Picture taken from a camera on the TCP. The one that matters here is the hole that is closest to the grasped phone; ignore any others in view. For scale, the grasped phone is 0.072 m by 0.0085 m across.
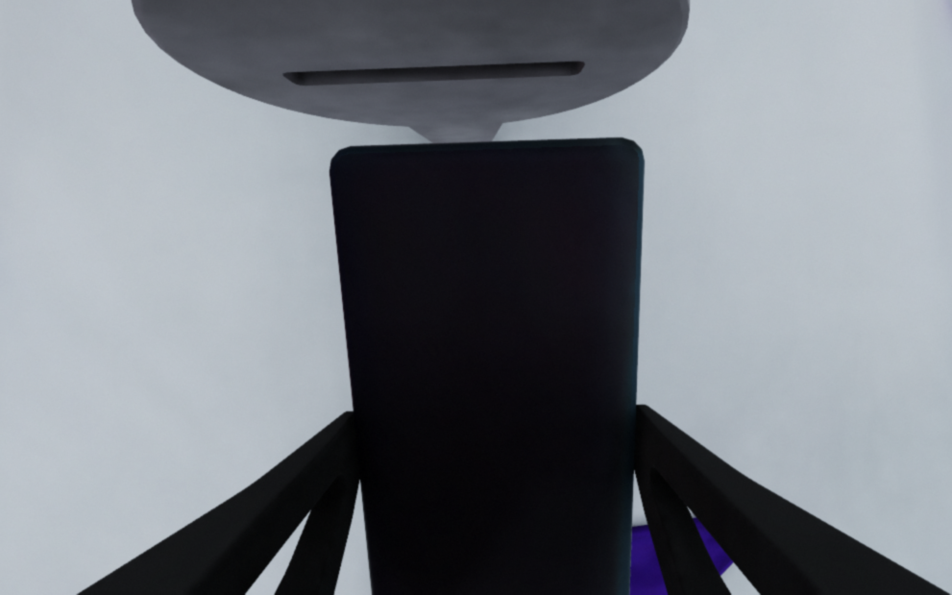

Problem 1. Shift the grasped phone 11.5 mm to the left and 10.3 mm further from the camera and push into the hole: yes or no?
Yes. It's already straight, so go ahead.
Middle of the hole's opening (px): (435, 74)
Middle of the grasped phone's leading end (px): (486, 143)
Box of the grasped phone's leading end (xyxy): [332, 135, 639, 150]
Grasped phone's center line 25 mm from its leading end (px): (489, 251)
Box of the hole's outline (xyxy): [282, 61, 585, 85]
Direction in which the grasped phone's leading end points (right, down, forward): [-0.03, -0.98, -0.18]
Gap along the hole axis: 18.6 mm
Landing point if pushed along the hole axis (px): (483, 56)
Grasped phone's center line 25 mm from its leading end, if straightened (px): (489, 251)
